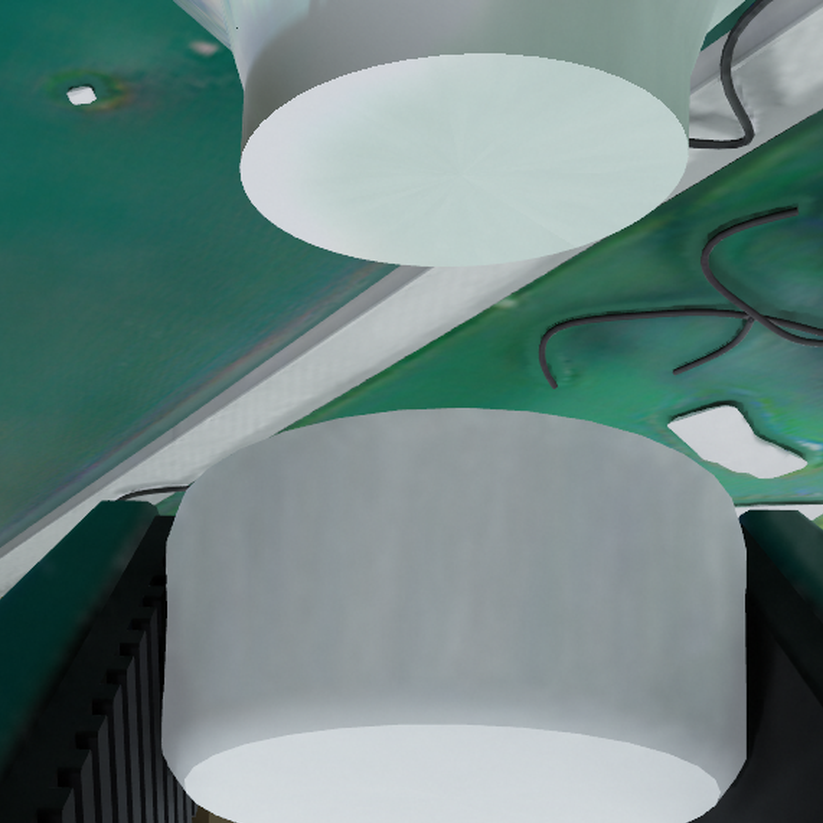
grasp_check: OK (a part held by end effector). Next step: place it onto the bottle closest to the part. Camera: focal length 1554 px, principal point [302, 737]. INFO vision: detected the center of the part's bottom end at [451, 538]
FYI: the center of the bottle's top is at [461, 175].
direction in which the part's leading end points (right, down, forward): [0.04, -0.96, 0.27]
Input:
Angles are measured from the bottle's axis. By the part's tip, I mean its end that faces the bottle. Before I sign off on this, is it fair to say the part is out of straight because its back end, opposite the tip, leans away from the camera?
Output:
No
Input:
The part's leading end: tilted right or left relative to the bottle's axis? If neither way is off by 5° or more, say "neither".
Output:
neither
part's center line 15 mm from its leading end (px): [448, 766]
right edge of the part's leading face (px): [738, 538]
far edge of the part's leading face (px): [451, 633]
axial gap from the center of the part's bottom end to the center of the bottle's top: 26.1 mm
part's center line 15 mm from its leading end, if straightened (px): [451, 773]
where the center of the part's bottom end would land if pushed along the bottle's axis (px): [450, 148]
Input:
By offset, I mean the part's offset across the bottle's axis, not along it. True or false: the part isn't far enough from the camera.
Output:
True
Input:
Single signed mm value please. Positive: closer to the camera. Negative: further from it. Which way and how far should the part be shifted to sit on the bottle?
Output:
-3.7
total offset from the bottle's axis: 3.8 mm
